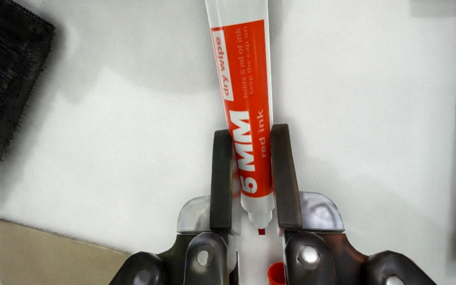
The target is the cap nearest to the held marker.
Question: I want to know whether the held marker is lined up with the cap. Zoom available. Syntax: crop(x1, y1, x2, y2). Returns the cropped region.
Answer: crop(210, 150, 340, 280)
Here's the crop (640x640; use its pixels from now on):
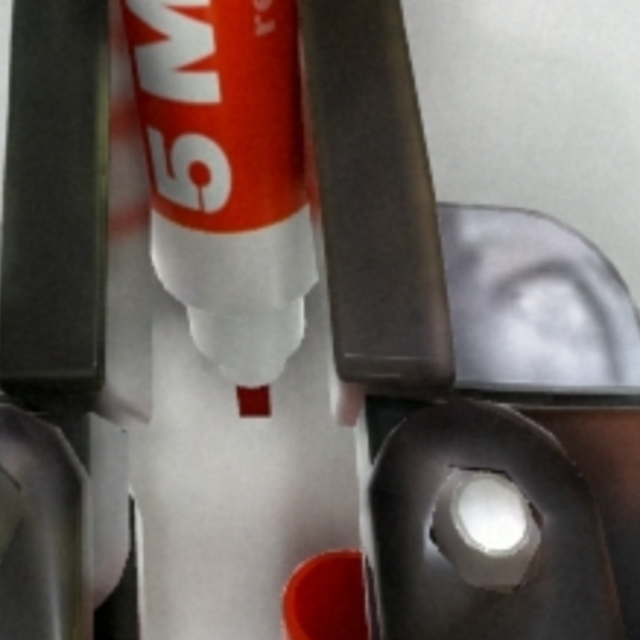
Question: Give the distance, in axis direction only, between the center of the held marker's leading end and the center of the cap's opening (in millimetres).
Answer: 26 mm
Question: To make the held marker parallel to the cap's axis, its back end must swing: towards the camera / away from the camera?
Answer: away
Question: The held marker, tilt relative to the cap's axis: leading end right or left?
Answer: left
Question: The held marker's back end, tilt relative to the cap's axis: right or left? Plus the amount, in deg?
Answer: right, 2°
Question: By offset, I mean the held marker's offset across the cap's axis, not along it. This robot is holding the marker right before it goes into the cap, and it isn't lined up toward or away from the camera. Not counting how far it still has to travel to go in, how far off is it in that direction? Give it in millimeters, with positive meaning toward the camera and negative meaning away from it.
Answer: -2 mm
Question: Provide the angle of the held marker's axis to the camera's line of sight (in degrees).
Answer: 39°
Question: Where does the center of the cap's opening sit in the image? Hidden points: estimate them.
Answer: [350, 605]
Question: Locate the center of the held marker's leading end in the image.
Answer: [255, 404]
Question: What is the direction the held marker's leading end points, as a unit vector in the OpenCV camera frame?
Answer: [0.15, 0.86, 0.48]
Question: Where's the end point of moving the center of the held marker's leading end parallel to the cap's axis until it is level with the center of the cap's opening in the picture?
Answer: [284, 591]
